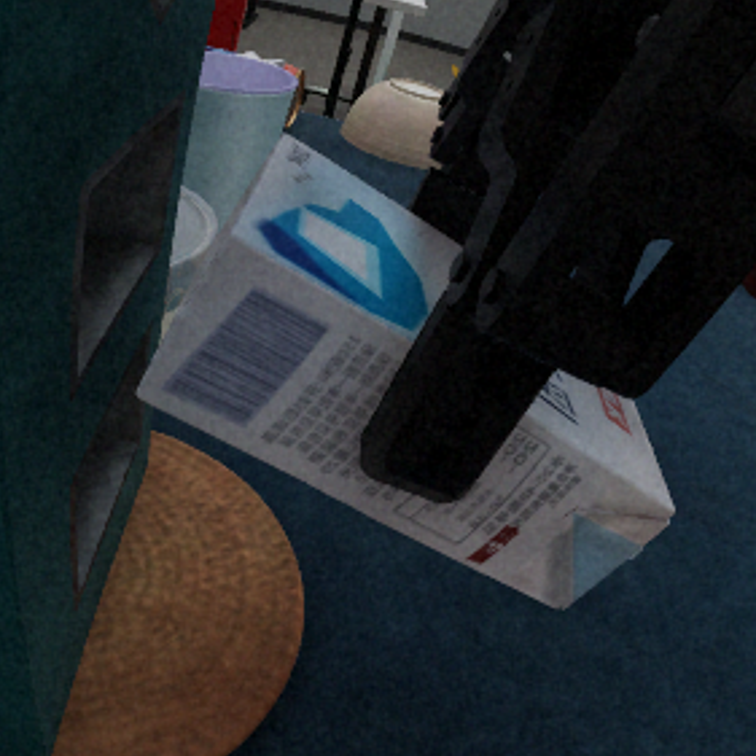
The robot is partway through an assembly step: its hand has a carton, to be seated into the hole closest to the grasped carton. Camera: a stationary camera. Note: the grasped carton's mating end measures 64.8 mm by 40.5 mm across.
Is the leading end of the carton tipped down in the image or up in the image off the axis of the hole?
up

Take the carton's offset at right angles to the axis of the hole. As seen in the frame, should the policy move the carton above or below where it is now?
Above

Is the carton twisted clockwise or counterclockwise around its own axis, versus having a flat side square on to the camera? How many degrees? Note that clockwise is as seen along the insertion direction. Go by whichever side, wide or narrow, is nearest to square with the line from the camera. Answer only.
counterclockwise, 26.5 degrees

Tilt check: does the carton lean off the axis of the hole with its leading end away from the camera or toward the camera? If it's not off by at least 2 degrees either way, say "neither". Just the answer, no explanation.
toward

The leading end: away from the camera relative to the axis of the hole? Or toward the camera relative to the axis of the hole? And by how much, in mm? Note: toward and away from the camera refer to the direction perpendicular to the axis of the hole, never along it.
Can't tell exactly from this view: probably between 19.0 mm toward and 7.0 mm toward. I'd look again from closer, or from another side.
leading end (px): [213, 246]
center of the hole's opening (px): [130, 224]
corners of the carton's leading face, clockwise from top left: [284, 129], [231, 228], [132, 397], [202, 258]
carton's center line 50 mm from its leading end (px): [409, 362]
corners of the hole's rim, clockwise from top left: [88, 190], [180, 102], [158, 247], [76, 380]
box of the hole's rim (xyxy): [76, 102, 180, 380]
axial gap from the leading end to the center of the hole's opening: 20.7 mm
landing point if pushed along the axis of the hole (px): [120, 227]
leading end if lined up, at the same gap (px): [219, 243]
